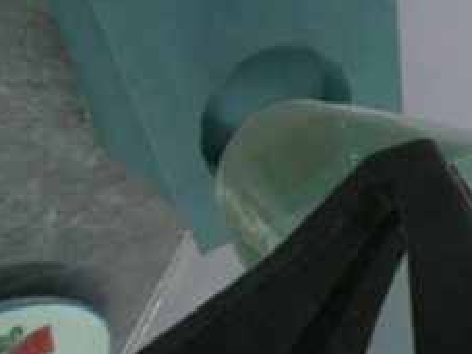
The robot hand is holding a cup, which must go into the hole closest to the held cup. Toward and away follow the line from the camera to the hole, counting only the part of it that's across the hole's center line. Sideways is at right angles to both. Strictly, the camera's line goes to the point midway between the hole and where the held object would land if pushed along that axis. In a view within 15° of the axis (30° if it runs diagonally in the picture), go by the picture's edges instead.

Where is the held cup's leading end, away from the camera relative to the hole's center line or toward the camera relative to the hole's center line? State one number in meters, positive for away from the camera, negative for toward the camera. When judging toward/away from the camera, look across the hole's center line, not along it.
0.0036
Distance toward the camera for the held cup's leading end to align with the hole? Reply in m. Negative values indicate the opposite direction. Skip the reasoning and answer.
0.0036
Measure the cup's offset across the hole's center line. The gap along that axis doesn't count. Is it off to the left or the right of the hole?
left
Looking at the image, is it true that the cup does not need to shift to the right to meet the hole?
No
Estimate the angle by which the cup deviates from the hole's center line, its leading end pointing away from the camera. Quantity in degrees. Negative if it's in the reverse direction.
7
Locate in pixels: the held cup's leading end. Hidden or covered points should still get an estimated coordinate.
(289, 174)
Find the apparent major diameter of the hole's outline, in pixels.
168 px
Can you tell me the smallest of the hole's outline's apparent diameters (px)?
136 px
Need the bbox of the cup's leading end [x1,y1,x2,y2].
[216, 99, 354, 242]
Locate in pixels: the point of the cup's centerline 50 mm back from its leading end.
(358, 232)
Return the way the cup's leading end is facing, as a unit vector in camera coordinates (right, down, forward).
[-0.42, -0.33, 0.84]
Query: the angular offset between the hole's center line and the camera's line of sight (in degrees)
36 degrees
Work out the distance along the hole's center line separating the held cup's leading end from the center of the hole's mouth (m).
0.0219 m
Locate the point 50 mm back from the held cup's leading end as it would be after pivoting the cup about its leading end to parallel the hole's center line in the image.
(358, 252)
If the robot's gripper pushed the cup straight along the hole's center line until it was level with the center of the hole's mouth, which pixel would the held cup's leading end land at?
(267, 149)
